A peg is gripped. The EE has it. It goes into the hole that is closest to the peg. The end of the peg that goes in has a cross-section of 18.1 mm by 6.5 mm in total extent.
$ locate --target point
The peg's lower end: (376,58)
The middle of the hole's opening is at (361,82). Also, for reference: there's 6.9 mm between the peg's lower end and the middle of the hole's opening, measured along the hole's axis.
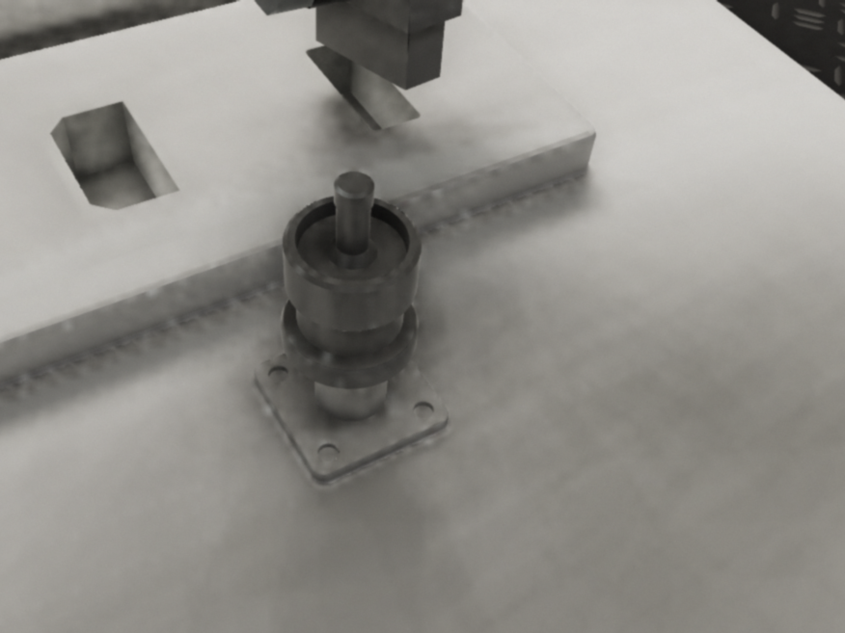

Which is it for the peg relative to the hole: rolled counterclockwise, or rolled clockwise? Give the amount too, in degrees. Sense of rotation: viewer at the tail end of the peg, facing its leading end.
Counterclockwise, 13°
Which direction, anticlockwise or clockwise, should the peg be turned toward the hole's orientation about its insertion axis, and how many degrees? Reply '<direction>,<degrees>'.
clockwise,13
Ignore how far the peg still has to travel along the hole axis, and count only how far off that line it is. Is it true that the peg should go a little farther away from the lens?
Yes
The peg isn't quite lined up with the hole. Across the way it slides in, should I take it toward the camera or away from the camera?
away
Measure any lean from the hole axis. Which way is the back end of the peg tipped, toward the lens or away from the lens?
Away from the lens
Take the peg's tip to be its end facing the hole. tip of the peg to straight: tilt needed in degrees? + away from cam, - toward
+9°
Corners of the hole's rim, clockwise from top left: (304,50), (351,37), (422,116), (372,131)
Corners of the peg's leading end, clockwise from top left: (315,40), (350,28), (440,76), (405,90)
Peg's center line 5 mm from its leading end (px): (378,22)
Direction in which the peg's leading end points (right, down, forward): [-0.07, 0.73, 0.68]
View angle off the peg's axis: 65°
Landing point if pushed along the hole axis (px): (374,100)
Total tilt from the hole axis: 9°
